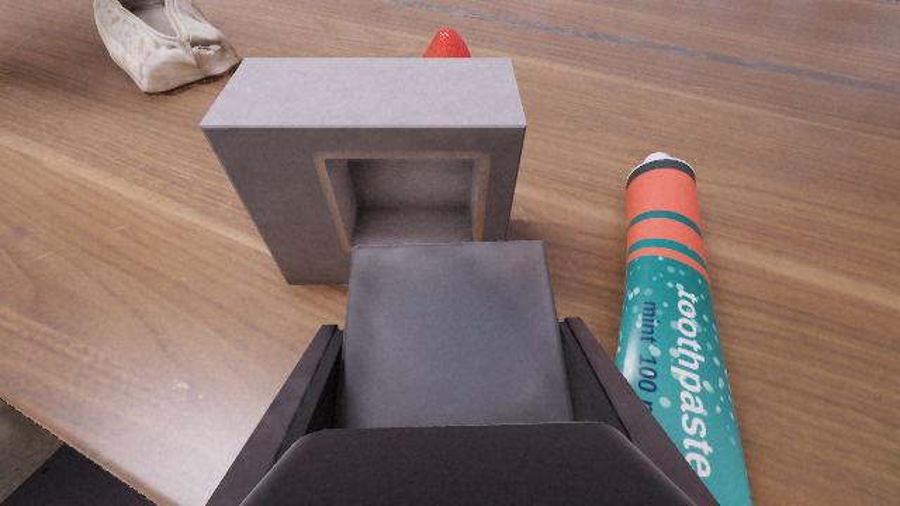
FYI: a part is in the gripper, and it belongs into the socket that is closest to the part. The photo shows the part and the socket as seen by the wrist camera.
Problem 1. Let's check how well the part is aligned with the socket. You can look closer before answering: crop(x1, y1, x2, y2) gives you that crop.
crop(250, 20, 720, 490)
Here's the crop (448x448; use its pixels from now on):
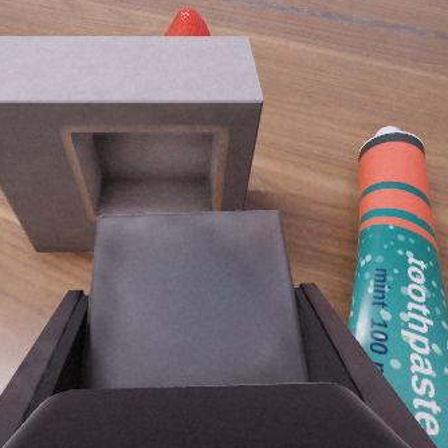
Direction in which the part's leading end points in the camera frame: [-0.03, -0.87, 0.49]
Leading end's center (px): [189, 245]
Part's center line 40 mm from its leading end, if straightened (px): [191, 359]
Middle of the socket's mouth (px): [150, 179]
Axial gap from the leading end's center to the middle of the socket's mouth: 38.7 mm

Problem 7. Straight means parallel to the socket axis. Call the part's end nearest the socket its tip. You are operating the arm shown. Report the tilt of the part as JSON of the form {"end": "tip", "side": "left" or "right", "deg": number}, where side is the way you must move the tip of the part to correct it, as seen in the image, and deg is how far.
{"end": "tip", "side": "right", "deg": 1.5}

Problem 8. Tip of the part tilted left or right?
Left
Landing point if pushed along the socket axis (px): [188, 169]

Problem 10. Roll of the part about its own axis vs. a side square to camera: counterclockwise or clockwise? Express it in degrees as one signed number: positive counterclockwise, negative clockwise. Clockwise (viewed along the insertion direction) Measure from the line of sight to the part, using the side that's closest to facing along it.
-0.3

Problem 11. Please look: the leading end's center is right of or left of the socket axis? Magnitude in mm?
Right, 16.2 mm

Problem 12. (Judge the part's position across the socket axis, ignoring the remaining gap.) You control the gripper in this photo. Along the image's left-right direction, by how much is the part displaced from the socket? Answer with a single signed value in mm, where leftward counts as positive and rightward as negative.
-16.2 mm

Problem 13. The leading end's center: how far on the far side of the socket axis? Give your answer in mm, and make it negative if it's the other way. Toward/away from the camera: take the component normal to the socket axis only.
-6.3

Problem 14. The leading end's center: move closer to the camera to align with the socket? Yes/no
No

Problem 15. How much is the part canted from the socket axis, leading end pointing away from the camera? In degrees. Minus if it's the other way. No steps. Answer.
-9.8
